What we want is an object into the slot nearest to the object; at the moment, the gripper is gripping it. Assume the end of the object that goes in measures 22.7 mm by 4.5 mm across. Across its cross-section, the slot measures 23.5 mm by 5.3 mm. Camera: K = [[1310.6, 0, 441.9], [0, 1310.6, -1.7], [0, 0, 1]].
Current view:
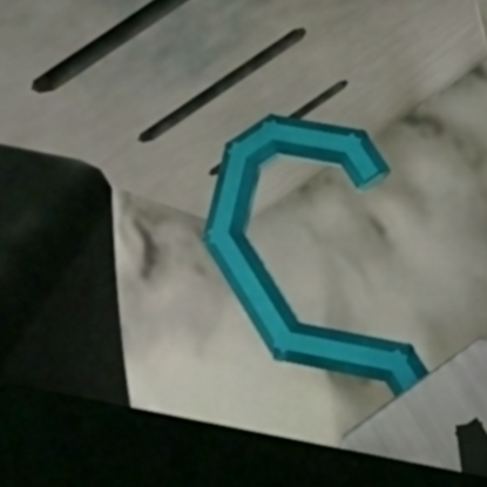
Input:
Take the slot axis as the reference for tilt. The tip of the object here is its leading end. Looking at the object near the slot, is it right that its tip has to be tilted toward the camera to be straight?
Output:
Yes
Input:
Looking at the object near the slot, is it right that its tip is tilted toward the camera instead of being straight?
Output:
No
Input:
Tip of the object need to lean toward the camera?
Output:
Yes
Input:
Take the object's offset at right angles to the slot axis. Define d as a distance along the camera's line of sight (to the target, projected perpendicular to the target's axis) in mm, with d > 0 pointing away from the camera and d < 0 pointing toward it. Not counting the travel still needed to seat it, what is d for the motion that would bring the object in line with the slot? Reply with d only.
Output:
-1.6
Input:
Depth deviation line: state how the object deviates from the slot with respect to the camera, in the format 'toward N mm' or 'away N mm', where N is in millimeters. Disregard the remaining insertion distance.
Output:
away 1.6 mm
